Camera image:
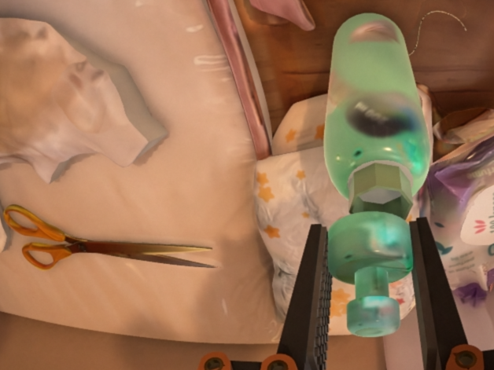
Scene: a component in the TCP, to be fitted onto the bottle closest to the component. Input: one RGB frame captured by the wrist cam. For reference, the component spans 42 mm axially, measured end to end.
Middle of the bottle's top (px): (381, 208)
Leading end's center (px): (369, 232)
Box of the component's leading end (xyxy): [328, 210, 410, 250]
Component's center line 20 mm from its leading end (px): (371, 277)
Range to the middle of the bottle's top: 17.9 cm
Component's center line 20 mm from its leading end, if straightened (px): (370, 272)
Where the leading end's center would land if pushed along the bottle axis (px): (368, 206)
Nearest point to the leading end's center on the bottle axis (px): (382, 233)
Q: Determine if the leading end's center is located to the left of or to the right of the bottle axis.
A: Left
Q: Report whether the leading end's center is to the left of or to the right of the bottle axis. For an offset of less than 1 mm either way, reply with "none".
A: Left
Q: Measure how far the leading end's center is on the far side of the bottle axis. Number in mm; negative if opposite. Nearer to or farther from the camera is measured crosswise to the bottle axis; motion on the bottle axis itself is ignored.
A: -1
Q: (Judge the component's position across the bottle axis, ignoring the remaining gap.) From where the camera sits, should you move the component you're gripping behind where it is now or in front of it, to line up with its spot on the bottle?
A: Behind
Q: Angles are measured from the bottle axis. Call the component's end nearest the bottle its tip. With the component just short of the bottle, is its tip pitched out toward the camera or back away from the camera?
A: Out toward the camera
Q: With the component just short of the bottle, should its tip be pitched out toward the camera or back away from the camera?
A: Back away from the camera
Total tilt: 10°
